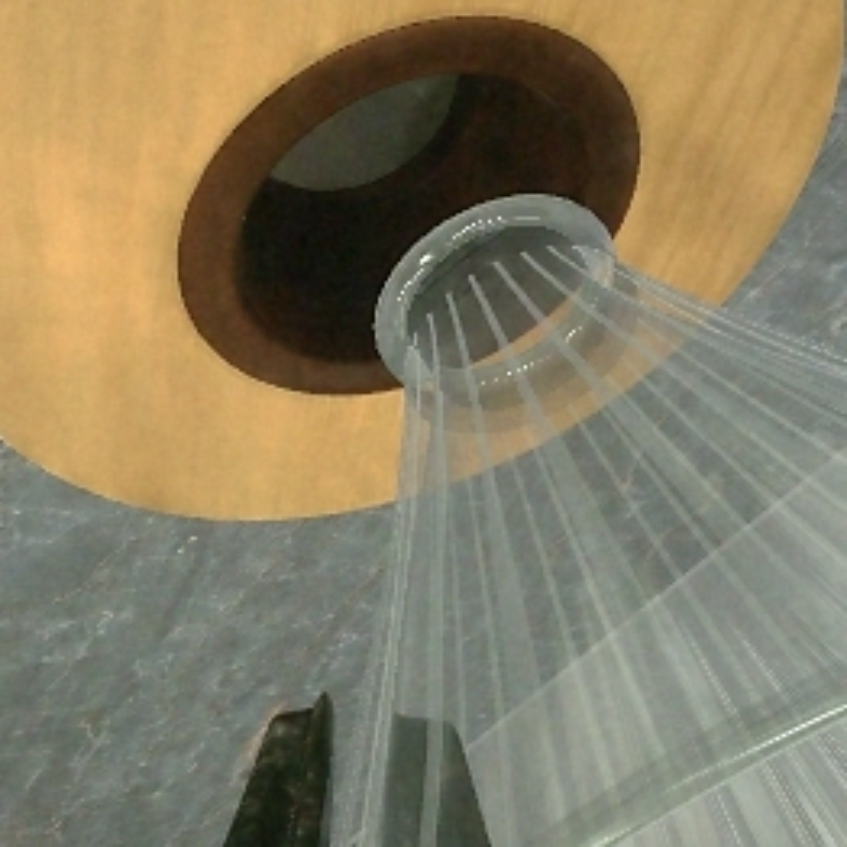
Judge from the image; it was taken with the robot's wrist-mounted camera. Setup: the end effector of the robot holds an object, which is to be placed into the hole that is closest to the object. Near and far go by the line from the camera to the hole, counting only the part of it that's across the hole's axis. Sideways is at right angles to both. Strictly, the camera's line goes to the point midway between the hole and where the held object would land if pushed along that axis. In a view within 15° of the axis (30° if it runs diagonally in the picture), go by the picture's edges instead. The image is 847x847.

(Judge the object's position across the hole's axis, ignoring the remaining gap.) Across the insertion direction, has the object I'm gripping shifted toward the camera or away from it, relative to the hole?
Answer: It has shifted away from the camera.
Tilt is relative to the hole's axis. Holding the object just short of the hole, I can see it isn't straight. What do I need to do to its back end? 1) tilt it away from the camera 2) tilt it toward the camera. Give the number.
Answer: 1
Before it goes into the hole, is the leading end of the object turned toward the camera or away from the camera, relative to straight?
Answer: away
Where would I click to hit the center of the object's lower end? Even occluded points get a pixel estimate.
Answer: (493, 295)
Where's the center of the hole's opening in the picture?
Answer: (419, 231)
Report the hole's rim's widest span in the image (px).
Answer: 369
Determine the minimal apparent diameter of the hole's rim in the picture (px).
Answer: 253
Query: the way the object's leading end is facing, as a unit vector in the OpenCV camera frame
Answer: [-0.30, -0.62, 0.72]
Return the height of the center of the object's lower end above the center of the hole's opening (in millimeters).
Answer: 5
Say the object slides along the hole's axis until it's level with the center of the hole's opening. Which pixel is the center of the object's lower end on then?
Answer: (479, 269)
